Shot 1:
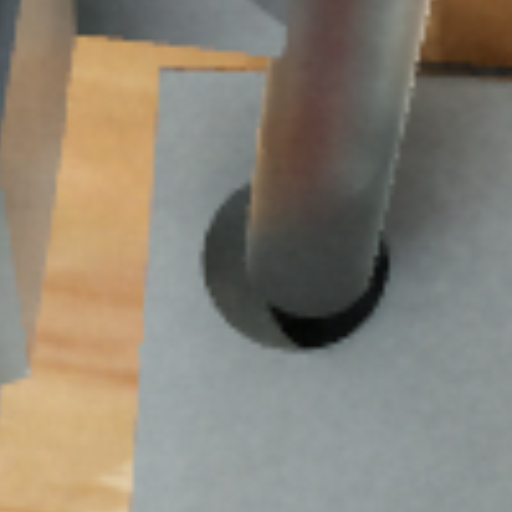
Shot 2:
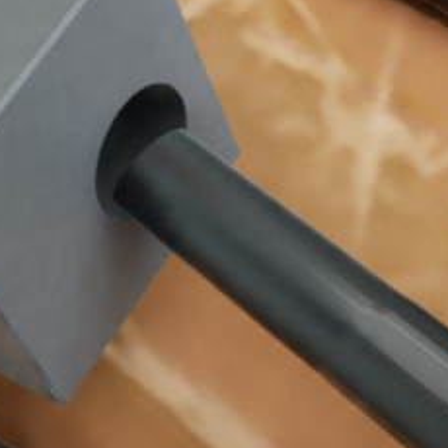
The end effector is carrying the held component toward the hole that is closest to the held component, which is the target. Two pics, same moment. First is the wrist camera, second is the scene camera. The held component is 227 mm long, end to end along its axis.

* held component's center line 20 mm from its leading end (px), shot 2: (294, 282)
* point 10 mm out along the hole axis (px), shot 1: (271, 251)
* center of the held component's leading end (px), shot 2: (149, 167)
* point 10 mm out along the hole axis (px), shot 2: (219, 175)
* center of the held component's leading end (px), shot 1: (308, 262)
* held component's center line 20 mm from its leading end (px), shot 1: (322, 173)
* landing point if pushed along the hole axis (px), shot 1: (313, 264)
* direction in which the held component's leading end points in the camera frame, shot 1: [-0.03, 0.58, 0.81]
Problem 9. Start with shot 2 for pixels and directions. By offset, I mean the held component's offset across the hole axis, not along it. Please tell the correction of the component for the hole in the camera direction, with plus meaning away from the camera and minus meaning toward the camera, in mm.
+1.1 mm
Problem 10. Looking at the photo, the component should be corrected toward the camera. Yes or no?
No
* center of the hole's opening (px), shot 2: (142, 152)
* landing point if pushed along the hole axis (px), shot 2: (133, 162)
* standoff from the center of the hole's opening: 2.2 mm
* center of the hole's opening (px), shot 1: (294, 260)
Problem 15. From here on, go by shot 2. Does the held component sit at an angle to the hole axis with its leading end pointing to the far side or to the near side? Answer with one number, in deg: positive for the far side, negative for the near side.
-10
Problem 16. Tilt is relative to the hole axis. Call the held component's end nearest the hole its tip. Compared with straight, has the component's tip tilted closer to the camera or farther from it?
Closer to the camera.
